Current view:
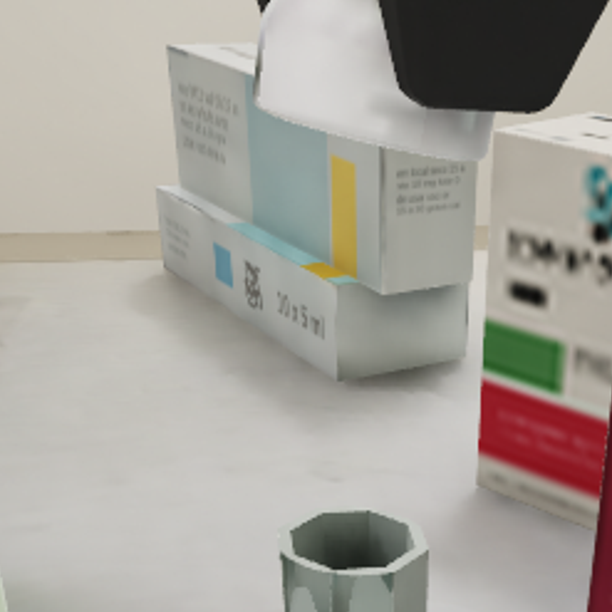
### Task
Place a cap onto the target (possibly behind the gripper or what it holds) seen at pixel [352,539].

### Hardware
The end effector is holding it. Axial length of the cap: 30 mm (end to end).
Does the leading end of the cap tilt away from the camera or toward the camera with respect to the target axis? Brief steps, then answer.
If it were straight, the cap would be seen about 80° from end-on
It's seen about 85° from end-on
Its rear end leans 85 - 80 = 5° away from the camera, so its leading end points toward the camera
Answer: Toward

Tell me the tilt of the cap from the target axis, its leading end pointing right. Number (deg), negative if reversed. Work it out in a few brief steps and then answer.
Leading end at [370, 134]
10 mm back along its center line: [387, 14]
If it were straight, that would be at [369, 12]
The difference has a component of 18.3 px right
At about 11.27 px/mm, that's 18.3 / 11.27 = 1.6 mm
Its rear end leans asin(1.6 / 10) = 9° that way, so its leading end points left
Answer: -9

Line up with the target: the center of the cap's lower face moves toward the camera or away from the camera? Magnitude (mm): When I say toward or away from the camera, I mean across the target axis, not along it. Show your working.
Leading end at [370, 134], target at [352, 539]
Gap along the axis ≈ 42.4 mm
Pushed straight on, it lands at [372, 533]
Its miss has a component of 5.8 px away from the camera
Scale that way ≈ 4.2 px/mm
Offset = 5.8 / 4.2 = 1.4 mm
Answer: Toward, 1.4 mm

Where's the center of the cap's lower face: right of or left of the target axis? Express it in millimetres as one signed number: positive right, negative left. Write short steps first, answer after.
Leading end at [370, 134], target at [352, 539]
Gap along the axis ≈ 42.4 mm
Pushed straight on, it lands at [372, 533]
Its miss has a component of 20.3 px right
Scale that way ≈ 8.84 px/mm
Offset = 20.3 / 8.84 = 2.3 mm
Answer: 2.3
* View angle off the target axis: 61°
